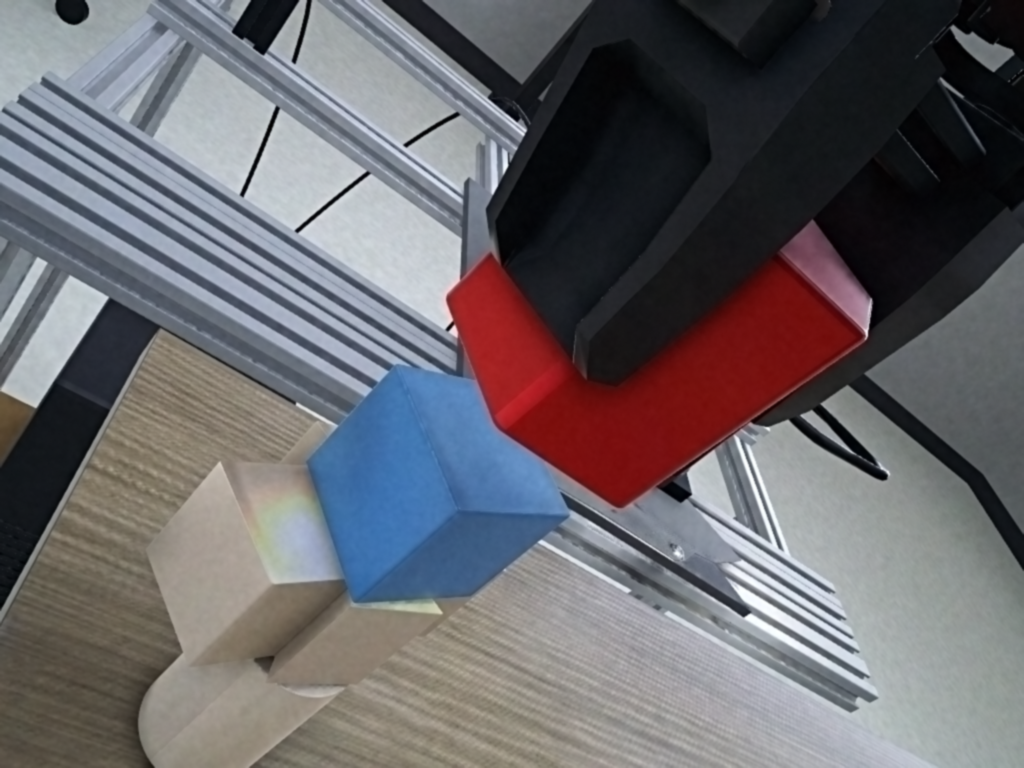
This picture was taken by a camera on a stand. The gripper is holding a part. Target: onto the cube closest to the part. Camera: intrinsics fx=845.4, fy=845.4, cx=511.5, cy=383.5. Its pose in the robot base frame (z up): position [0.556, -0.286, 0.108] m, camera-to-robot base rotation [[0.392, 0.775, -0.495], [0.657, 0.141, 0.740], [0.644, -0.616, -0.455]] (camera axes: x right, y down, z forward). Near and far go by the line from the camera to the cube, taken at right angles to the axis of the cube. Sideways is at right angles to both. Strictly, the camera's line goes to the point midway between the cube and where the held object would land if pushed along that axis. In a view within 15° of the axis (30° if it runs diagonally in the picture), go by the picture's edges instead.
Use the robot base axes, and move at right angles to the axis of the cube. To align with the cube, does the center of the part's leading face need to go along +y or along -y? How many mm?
+y, 10.3 mm
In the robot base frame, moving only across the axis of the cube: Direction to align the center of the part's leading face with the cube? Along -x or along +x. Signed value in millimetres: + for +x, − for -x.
-7.4
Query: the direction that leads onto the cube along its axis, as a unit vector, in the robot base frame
[0.00, 0.00, -1.00]
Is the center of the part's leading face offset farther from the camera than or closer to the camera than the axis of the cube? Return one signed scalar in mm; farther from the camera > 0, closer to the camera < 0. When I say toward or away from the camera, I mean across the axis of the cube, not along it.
-12.7
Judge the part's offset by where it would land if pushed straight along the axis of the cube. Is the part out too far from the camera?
No
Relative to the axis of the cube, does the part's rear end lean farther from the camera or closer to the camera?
Closer
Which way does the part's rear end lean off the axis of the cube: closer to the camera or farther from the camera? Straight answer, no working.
Closer
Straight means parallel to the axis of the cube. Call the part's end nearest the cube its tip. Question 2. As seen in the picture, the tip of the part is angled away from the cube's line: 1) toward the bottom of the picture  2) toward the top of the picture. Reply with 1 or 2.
2
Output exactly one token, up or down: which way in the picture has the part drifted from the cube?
down
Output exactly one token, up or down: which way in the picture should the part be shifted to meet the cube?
up
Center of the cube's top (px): (486, 440)
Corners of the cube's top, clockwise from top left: (394, 360), (508, 384), (574, 516), (457, 511)
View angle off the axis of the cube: 59 deg
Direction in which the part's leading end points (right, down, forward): [-0.66, 0.57, 0.48]
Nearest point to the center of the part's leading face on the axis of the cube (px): (576, 356)
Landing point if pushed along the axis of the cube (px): (460, 470)
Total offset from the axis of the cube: 12.7 mm
